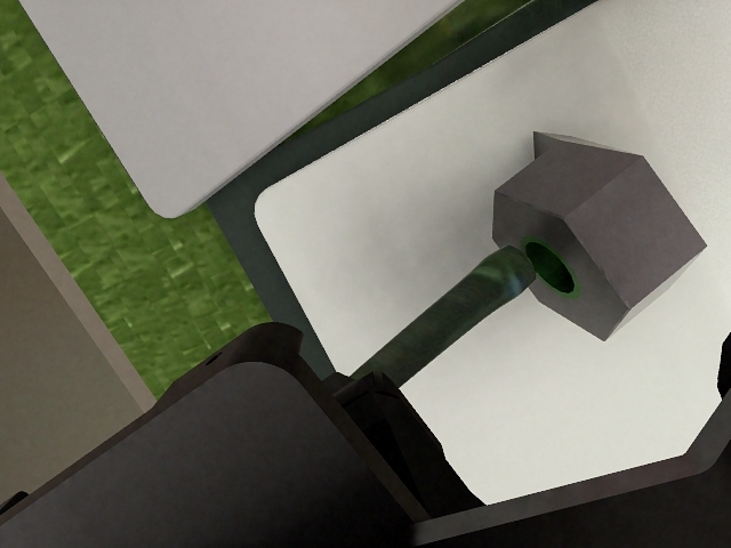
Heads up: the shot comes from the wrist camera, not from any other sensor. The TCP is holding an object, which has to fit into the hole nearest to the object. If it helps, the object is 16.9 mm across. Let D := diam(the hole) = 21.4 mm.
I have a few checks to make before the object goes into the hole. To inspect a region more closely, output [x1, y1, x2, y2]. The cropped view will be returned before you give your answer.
[390, 180, 620, 410]
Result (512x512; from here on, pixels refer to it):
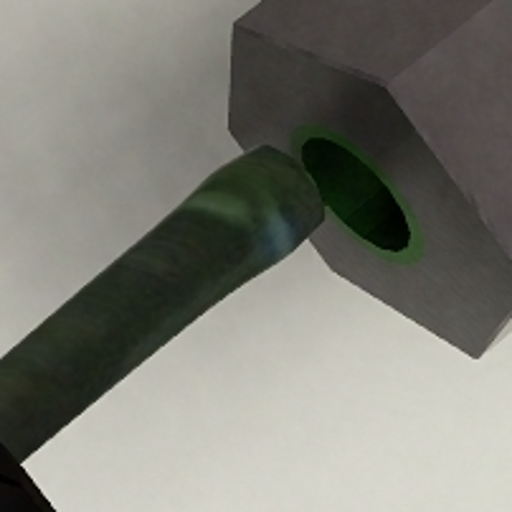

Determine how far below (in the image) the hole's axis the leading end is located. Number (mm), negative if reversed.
-7.5

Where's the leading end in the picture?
(297, 175)

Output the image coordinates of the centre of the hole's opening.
(353, 194)

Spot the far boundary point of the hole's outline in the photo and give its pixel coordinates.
(331, 210)

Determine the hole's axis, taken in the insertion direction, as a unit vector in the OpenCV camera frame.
[0.79, -0.60, 0.09]

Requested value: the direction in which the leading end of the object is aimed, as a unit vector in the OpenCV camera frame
[0.79, -0.61, 0.09]

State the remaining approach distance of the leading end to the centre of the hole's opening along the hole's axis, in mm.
3.7 mm

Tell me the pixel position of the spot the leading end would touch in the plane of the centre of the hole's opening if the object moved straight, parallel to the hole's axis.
(315, 161)

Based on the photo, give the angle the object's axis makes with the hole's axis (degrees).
1°
